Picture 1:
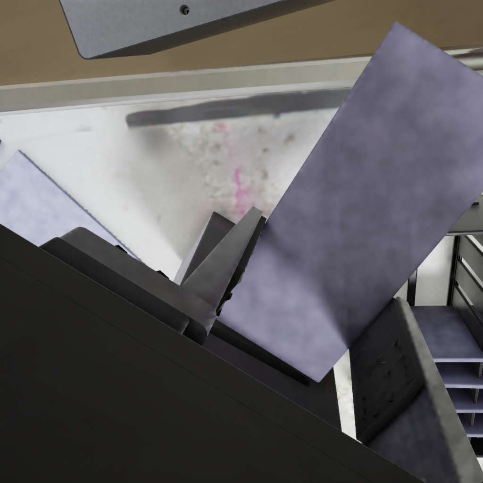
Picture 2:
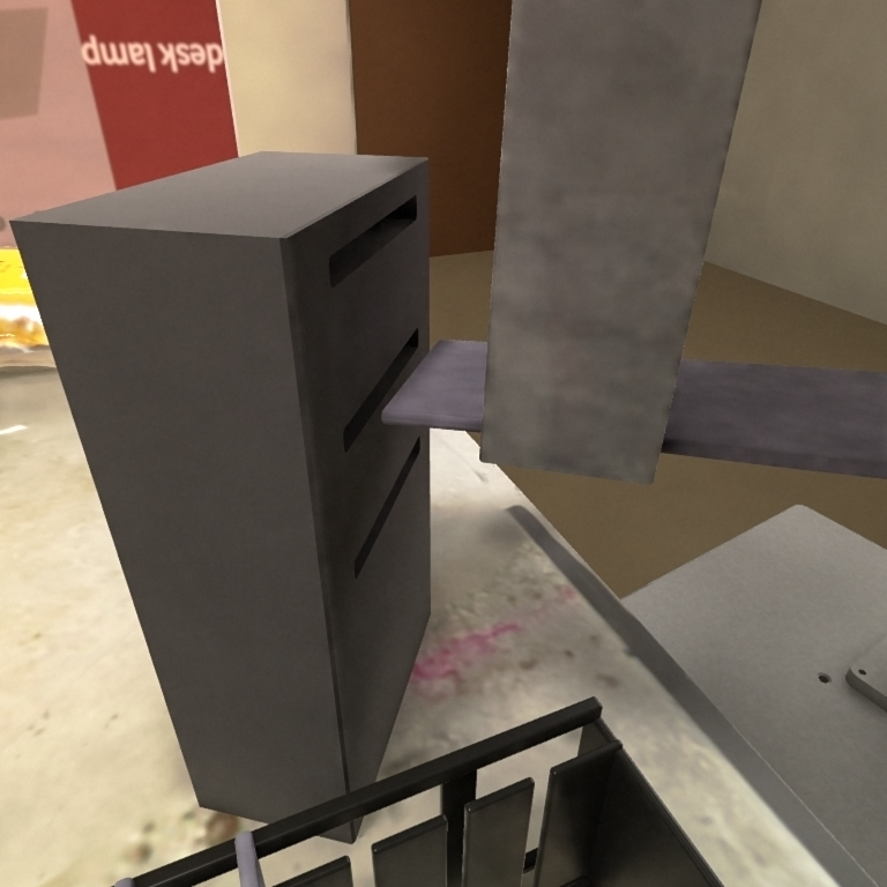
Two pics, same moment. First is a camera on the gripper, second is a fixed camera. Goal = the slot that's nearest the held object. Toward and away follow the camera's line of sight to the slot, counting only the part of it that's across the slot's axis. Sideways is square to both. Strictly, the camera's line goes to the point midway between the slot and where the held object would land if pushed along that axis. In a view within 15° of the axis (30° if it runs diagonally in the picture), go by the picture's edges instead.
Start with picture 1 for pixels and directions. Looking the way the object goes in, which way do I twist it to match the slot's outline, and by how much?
Counterclockwise, 7°
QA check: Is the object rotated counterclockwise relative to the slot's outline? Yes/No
No
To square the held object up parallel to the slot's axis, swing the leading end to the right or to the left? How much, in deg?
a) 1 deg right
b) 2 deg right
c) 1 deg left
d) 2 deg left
d
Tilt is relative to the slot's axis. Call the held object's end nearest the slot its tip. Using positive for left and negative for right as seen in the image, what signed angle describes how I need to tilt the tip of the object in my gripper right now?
2°
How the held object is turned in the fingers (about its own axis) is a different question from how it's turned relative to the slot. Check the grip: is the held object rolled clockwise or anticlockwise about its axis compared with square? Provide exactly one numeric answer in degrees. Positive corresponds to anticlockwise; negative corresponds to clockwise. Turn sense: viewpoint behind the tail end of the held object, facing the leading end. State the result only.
-1
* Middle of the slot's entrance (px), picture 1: (254, 353)
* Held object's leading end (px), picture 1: (263, 347)
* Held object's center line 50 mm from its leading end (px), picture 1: (344, 239)
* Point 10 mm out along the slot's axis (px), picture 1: (269, 334)
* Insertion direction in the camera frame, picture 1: [-0.51, 0.76, 0.40]
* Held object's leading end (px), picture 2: (413, 374)
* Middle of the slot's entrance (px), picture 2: (387, 381)
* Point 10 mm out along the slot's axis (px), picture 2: (436, 386)
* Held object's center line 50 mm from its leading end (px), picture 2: (682, 399)
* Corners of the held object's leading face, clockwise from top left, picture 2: (437, 338), (436, 350), (381, 423), (381, 408)
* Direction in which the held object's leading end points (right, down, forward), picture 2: [-0.98, -0.11, 0.16]
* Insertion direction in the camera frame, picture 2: [-0.98, -0.12, 0.19]
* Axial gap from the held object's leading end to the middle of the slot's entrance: 5.6 mm
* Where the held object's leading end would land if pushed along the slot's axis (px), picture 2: (386, 371)
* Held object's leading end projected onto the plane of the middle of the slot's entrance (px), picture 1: (255, 357)
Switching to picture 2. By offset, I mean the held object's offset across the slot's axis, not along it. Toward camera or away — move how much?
1.3 mm away from the camera.
